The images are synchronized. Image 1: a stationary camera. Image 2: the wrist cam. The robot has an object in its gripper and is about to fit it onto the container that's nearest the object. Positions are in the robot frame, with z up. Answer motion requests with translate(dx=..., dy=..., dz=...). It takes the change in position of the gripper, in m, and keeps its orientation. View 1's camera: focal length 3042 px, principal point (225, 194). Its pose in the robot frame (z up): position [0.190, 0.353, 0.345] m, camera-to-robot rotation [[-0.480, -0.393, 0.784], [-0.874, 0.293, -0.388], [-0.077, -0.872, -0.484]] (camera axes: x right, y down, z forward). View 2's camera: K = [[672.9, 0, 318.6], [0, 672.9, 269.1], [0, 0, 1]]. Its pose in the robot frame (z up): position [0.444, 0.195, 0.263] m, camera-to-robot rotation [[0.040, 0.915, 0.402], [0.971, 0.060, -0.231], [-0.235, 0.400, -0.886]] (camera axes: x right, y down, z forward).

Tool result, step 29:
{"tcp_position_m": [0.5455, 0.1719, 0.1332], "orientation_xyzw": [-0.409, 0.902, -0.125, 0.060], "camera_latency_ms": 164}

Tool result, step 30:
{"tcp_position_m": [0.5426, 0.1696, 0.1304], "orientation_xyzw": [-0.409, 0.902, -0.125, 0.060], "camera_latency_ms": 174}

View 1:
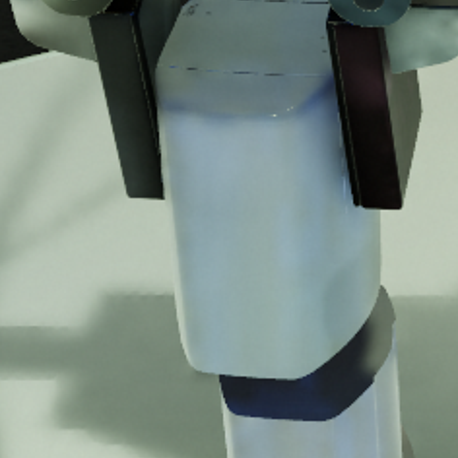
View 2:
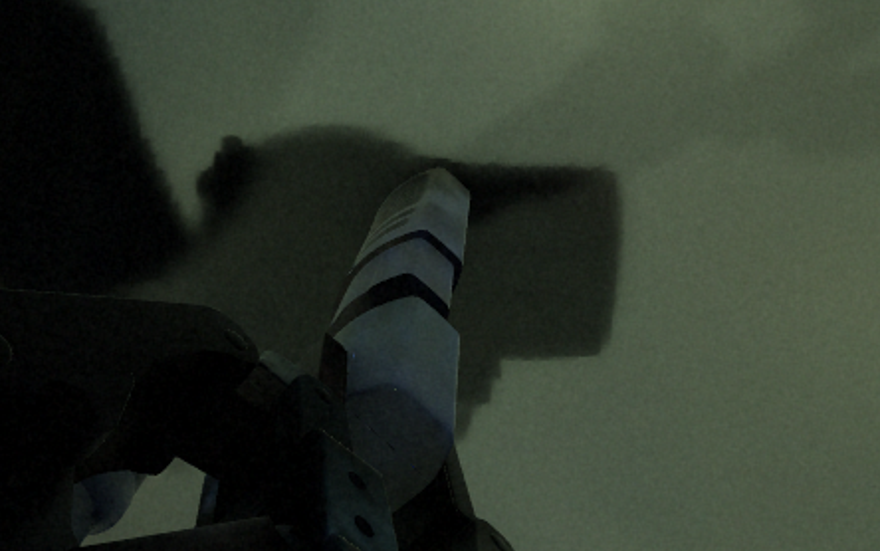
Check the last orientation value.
[-0.409, 0.902, -0.125, 0.060]
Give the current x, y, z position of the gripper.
[0.5426, 0.1696, 0.1304]
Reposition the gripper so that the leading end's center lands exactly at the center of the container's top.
translate(dx=-0.0057, dy=-0.0009, dz=-0.0067)
